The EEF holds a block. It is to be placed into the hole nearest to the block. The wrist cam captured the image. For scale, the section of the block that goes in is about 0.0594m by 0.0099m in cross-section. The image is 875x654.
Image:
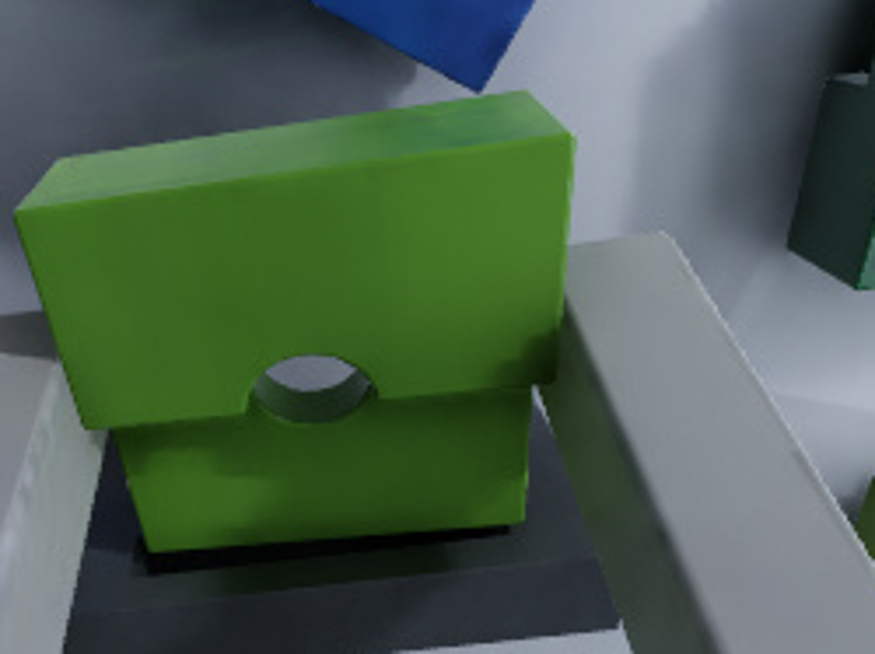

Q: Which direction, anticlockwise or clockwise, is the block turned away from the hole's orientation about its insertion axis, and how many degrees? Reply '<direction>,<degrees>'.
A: clockwise,3
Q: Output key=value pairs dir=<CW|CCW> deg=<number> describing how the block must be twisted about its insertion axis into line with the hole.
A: dir=CCW deg=3
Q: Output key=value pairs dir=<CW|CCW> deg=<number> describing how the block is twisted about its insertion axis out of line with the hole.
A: dir=CW deg=3
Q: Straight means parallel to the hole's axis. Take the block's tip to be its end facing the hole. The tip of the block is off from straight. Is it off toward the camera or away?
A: away
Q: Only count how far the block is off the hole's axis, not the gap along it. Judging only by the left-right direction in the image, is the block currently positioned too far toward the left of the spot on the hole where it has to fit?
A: No
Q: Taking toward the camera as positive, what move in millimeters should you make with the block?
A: 2.2 mm
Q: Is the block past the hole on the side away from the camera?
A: Yes
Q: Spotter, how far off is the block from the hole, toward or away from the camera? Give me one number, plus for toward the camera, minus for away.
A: -2.2 mm
